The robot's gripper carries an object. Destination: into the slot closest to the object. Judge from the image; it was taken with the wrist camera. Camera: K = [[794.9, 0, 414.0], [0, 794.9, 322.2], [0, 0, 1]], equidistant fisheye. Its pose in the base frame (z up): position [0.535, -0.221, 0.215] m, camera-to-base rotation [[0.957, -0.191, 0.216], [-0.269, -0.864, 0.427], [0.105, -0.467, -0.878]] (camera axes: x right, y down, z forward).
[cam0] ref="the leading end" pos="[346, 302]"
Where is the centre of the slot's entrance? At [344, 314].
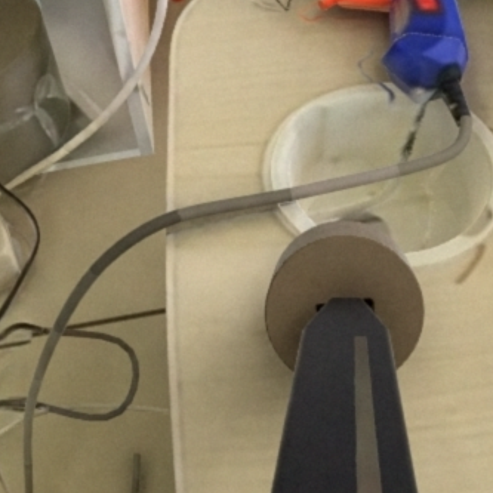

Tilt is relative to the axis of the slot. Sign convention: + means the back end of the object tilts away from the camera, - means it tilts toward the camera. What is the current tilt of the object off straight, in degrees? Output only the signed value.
+6
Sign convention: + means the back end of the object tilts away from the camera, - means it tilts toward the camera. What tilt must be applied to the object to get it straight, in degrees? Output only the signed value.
-6
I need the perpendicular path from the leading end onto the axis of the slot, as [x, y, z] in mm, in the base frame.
[-0.9, -2.5, -2.5]
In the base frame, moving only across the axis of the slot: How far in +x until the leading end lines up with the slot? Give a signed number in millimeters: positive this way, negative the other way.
-0.9
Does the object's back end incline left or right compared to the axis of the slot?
Left
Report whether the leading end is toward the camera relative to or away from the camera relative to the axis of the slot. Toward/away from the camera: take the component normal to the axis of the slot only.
Toward
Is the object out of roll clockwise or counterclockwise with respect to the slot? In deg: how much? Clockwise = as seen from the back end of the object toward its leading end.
Clockwise, 7 deg
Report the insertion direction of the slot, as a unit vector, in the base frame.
[0.16, 0.68, -0.72]
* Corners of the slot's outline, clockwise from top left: [312, 304], [373, 297], [376, 325], [315, 332]
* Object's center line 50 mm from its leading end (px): [345, 396]
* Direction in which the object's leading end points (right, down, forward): [-0.08, -0.37, 0.92]
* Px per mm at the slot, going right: 4.0
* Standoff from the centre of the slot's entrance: 1.4 mm
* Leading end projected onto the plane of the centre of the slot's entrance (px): [346, 300]
